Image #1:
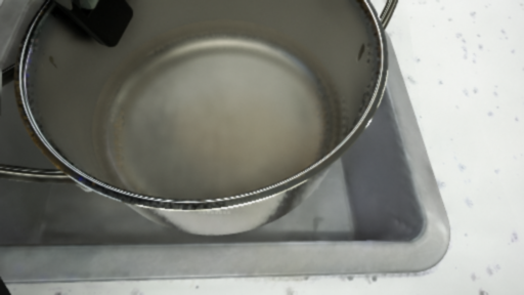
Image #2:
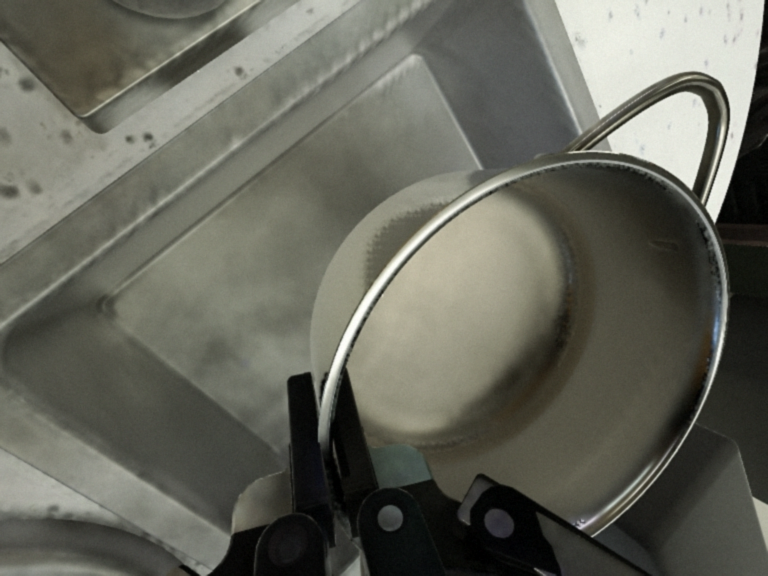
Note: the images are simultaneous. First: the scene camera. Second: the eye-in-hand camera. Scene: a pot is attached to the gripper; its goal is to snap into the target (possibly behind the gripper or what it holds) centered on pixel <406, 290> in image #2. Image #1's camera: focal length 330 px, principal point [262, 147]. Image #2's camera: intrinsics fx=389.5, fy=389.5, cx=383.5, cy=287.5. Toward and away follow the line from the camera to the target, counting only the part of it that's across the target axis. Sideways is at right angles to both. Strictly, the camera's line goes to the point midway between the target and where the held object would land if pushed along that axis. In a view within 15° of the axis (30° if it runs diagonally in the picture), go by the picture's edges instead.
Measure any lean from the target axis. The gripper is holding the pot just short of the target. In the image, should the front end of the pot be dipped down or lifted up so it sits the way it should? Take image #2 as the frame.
down
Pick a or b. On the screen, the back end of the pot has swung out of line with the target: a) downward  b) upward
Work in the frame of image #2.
a
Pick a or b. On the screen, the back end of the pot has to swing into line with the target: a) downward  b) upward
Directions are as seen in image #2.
b
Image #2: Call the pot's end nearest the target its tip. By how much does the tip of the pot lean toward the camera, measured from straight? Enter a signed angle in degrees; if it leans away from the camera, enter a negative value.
-2°
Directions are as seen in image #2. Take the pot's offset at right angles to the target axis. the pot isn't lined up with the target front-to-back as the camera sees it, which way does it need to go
forward, toward the camera
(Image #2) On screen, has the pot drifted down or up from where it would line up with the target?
Down
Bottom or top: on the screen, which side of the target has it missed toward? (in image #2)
bottom
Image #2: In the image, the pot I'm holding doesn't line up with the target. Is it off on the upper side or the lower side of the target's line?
lower
